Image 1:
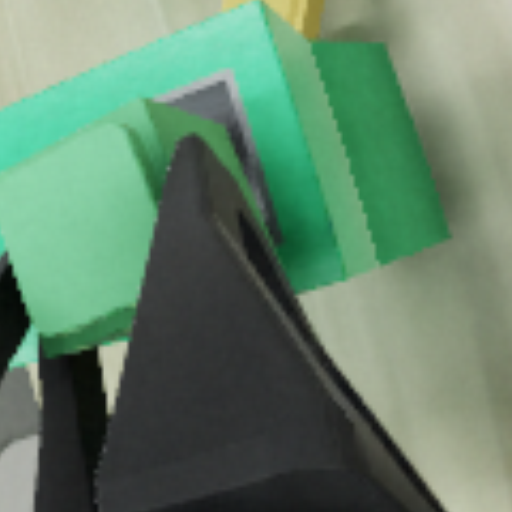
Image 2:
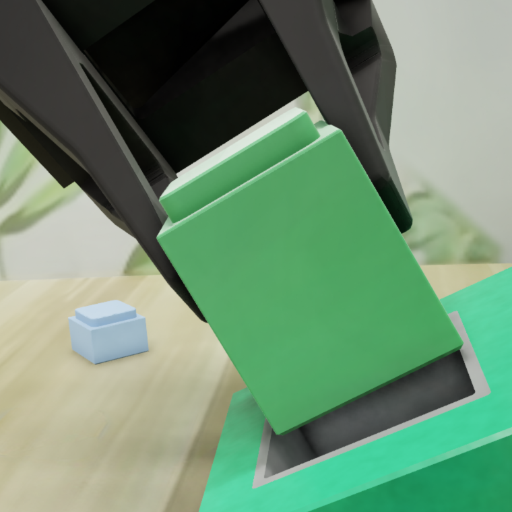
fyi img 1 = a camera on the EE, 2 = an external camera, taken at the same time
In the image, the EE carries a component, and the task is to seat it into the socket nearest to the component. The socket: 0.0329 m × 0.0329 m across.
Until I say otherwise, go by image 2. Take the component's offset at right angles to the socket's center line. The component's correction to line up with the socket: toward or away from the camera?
Toward
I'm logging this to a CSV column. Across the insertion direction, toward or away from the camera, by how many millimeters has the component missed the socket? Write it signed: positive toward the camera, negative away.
-9.8
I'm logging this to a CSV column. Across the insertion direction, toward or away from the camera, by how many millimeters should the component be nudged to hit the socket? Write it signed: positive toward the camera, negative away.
9.8
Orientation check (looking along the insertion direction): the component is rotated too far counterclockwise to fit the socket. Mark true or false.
True
